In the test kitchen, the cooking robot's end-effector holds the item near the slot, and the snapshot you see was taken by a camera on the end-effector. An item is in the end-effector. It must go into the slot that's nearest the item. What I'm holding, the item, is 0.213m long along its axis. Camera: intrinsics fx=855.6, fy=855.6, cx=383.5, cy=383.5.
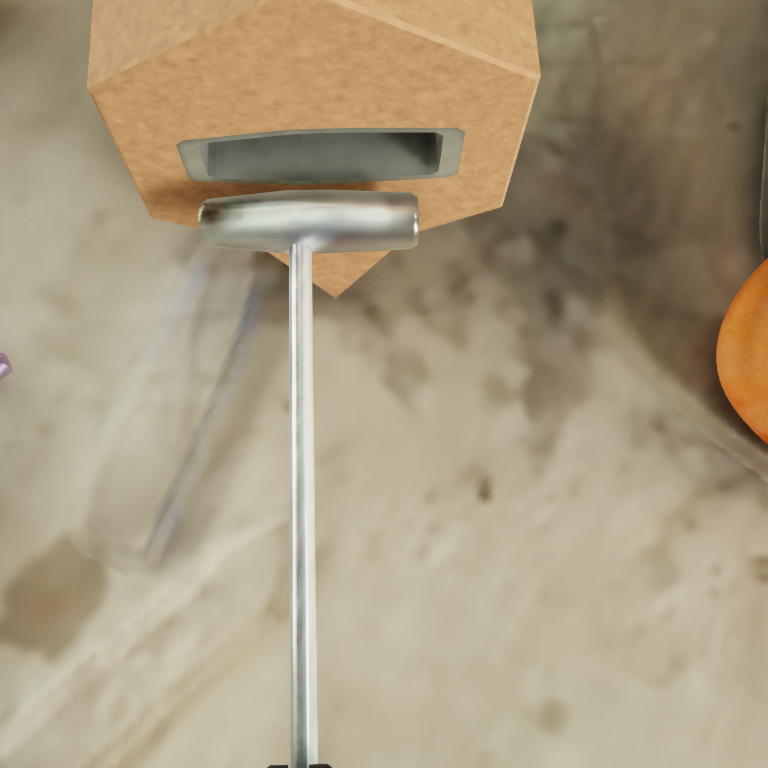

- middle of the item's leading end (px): (310, 193)
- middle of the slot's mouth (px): (322, 157)
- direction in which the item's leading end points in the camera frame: [-0.04, -0.95, 0.31]
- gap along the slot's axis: 4.5 mm
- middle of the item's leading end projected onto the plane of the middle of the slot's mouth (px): (309, 171)
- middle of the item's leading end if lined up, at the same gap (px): (323, 180)

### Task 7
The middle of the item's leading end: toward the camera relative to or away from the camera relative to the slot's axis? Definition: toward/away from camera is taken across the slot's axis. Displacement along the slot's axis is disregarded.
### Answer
away

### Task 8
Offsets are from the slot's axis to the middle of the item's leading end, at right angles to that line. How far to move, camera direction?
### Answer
4.5 mm toward the camera.

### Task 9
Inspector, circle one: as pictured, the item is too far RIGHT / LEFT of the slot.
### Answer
Left

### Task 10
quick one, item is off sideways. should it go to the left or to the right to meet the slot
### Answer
to the right

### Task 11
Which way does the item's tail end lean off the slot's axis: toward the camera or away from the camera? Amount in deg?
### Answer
toward, 1°

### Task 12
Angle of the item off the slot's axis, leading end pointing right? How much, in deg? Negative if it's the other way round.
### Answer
0
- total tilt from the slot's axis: 1°
